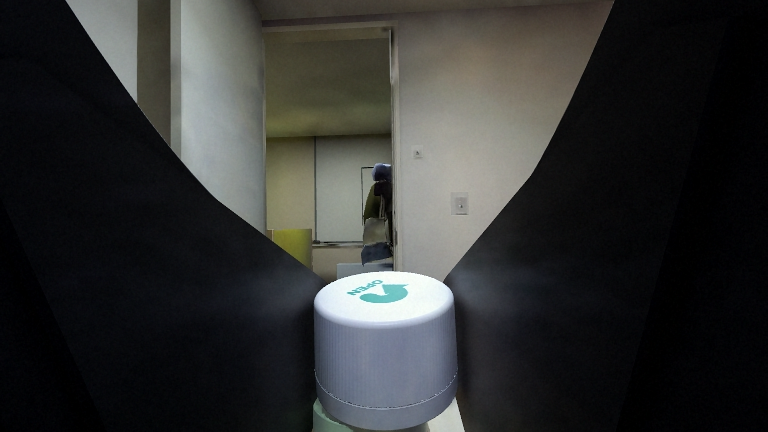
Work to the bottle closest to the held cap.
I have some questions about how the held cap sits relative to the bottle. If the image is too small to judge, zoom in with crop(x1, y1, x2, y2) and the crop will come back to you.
crop(260, 202, 490, 432)
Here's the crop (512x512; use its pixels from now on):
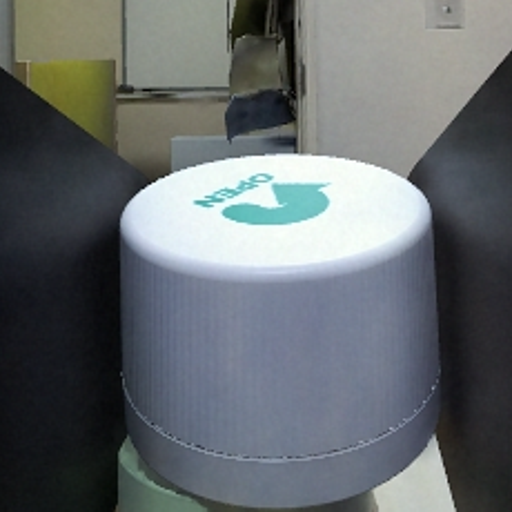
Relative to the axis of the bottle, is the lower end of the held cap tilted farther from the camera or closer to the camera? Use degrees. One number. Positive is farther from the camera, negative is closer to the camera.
11
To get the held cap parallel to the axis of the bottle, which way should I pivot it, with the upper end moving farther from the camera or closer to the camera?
farther
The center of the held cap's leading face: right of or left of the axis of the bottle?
right
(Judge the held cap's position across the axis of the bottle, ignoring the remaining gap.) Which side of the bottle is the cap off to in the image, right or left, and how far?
Right, 3.8 mm
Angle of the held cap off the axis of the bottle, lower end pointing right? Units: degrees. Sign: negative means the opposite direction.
1
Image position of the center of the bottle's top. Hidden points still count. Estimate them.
(244, 429)
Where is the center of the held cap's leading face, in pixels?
(282, 394)
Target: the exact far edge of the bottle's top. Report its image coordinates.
(246, 378)
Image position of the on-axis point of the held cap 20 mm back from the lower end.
(275, 205)
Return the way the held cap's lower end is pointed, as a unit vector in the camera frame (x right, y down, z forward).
[0.03, 0.99, 0.16]
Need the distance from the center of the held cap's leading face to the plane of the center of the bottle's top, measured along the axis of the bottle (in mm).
3.3 mm
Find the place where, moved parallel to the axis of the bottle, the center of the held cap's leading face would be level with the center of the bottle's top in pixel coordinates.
(282, 428)
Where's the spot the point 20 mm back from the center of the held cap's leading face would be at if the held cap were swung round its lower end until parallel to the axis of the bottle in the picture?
(278, 194)
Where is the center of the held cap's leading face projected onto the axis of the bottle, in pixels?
(243, 395)
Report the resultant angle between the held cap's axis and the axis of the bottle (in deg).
11 degrees
